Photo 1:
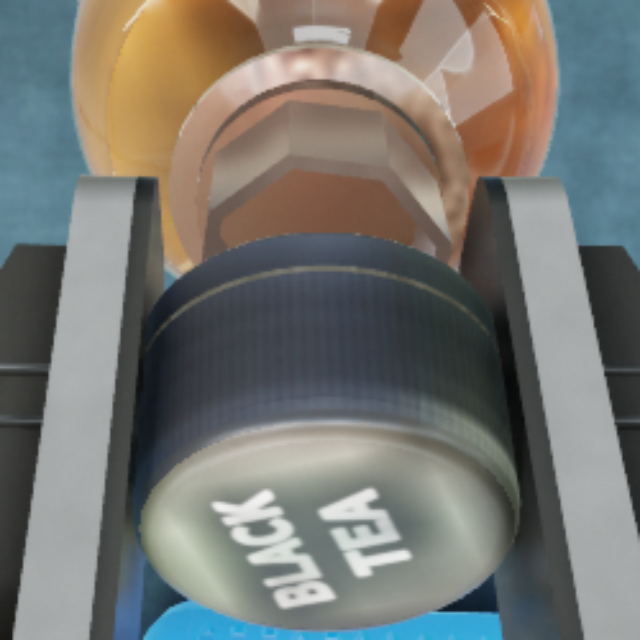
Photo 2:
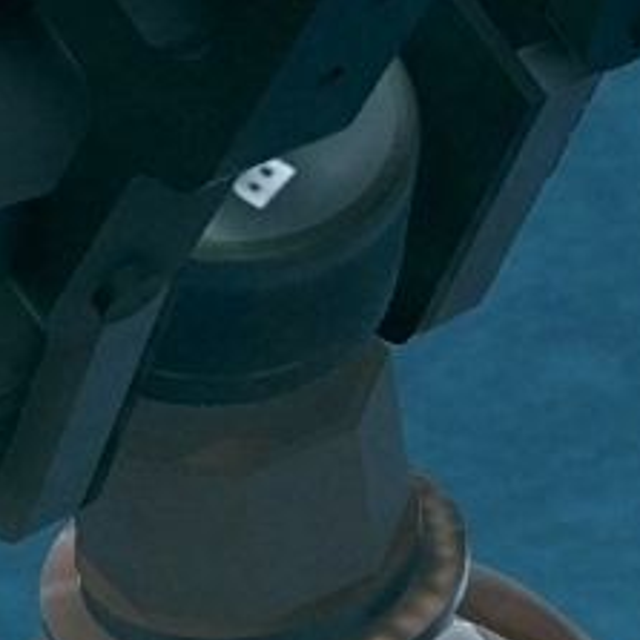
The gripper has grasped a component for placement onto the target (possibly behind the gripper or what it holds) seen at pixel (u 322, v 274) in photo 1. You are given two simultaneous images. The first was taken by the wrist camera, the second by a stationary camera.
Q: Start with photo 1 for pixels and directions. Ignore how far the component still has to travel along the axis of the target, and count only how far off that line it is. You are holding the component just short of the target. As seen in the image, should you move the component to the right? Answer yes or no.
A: Yes
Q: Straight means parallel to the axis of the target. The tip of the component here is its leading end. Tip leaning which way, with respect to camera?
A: Toward the camera.
